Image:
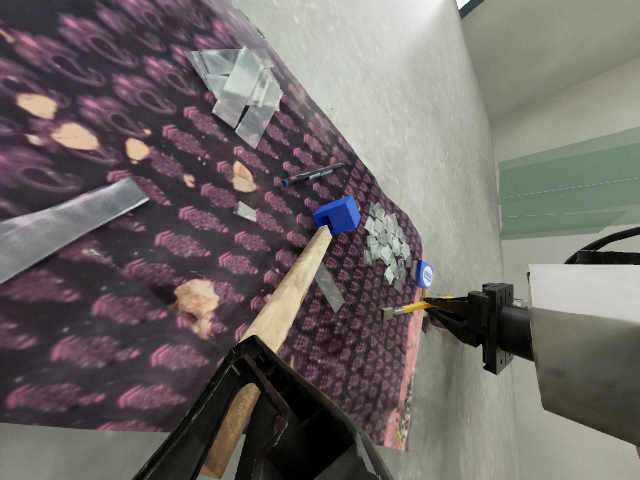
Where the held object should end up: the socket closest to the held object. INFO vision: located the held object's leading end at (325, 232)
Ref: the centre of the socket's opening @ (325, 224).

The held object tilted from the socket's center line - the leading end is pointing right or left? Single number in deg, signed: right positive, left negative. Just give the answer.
-6
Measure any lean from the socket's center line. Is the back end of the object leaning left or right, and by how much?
Right, 6°
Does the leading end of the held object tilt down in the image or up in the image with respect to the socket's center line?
down
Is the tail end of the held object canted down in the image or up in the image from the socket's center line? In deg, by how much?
up, 5 degrees
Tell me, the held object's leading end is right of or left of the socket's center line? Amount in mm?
right, 5.8 mm
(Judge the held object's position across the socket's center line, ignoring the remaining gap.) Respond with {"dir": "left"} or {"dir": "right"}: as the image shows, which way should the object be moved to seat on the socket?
{"dir": "left"}
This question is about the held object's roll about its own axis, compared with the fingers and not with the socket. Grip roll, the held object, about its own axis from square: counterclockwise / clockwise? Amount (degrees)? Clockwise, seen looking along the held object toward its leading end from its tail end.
clockwise, 4 degrees
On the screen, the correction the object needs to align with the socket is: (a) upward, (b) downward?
(a) upward
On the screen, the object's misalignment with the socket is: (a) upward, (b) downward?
(b) downward
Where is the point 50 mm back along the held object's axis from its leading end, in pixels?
(316, 248)
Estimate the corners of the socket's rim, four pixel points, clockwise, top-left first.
(317, 218), (327, 215), (334, 230), (324, 233)
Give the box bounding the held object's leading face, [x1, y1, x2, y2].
[319, 224, 332, 239]
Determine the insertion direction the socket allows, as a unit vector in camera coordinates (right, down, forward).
[0.33, -0.46, 0.83]
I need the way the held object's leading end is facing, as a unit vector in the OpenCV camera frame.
[0.23, -0.39, 0.89]
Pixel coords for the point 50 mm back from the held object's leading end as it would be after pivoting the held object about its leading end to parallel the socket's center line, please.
(312, 251)
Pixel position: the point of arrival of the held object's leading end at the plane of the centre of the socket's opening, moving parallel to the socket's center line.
(329, 226)
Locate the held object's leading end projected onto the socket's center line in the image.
(321, 229)
